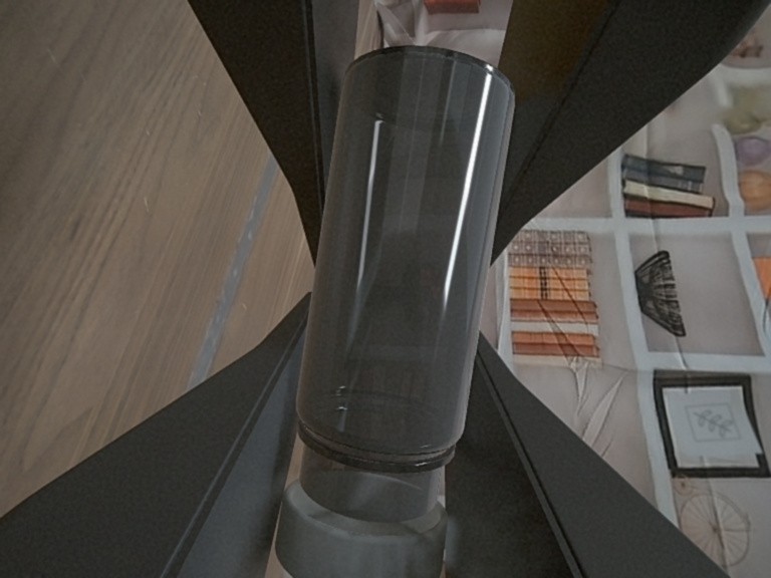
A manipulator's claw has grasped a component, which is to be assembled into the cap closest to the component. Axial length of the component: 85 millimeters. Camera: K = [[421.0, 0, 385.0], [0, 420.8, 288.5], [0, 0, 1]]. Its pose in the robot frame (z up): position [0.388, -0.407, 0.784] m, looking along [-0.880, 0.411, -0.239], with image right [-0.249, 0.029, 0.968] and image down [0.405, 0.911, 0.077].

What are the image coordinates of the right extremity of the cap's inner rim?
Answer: (440, 509)
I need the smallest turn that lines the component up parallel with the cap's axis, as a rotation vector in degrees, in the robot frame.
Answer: [2, -1, -7]
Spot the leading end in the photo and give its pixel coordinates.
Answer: (369, 481)
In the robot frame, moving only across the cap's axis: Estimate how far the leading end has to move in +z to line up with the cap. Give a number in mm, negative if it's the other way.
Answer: -0.1
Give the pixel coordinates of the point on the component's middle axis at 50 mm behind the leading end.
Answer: (403, 254)
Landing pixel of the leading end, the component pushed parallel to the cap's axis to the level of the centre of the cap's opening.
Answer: (366, 498)
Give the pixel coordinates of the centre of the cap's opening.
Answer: (366, 498)
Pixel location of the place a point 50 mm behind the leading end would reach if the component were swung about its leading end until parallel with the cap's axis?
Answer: (401, 257)
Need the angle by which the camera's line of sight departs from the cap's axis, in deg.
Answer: 70°
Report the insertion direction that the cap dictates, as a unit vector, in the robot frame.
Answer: [0.53, 0.85, -0.04]
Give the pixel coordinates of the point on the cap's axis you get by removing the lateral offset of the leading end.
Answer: (368, 481)
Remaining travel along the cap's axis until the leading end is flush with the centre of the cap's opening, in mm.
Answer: 3.7 mm
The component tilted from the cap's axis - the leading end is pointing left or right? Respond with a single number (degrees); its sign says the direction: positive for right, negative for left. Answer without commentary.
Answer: 0
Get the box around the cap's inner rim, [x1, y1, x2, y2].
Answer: [292, 472, 439, 535]
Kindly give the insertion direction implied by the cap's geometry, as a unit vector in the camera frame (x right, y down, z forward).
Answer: [-0.14, 0.98, -0.11]
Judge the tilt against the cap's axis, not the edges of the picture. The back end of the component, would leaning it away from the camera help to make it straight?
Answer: Yes
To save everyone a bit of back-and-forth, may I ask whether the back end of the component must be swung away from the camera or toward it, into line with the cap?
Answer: Away
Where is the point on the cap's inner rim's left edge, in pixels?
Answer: (293, 487)
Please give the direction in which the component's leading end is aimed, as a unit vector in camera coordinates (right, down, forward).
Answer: [-0.15, 0.99, 0.03]
